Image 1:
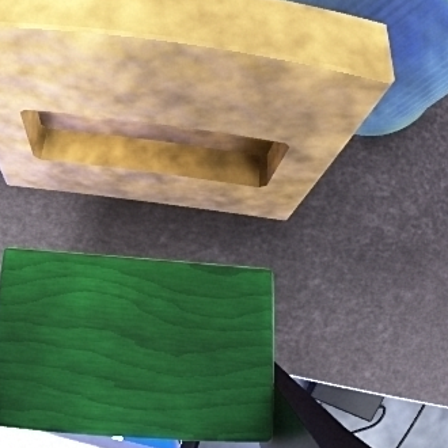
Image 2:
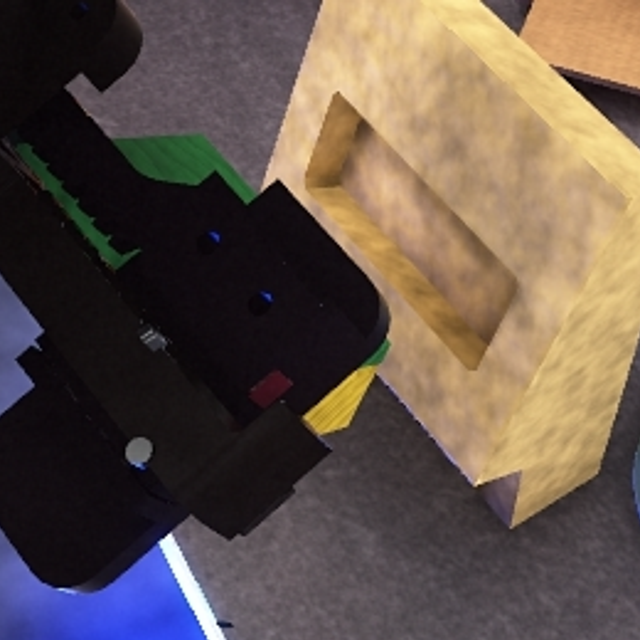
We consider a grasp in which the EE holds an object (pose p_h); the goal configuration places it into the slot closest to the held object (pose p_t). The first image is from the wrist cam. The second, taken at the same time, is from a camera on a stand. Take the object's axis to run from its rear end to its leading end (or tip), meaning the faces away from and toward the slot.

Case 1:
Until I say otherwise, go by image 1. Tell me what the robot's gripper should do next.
Swing the object's rear end 3.3° left and 2.2° to the far side, pivoting on its leading end. Move the object 9 mm to the near side. Then guide it straight in.
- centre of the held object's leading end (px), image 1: (136, 271)
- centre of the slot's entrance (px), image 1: (152, 149)
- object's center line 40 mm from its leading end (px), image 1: (128, 415)
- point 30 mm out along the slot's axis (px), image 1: (138, 247)
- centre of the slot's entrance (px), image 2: (403, 229)
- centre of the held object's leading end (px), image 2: (276, 277)
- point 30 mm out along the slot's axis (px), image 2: (302, 243)
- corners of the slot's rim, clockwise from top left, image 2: (335, 88), (521, 282), (473, 376), (301, 184)
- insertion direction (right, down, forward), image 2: [0.65, -0.22, 0.73]
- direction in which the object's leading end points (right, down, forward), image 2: [0.60, -0.24, 0.77]
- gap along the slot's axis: 34 mm
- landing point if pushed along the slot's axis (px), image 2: (391, 260)
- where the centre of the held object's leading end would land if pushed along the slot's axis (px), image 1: (151, 164)
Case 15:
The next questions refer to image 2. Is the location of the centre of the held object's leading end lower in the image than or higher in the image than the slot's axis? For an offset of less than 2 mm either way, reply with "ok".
lower
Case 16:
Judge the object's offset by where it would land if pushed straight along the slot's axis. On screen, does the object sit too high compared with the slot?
No
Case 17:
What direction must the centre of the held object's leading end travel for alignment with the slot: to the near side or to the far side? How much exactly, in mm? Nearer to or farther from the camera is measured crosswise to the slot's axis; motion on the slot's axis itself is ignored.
near side, 6 mm
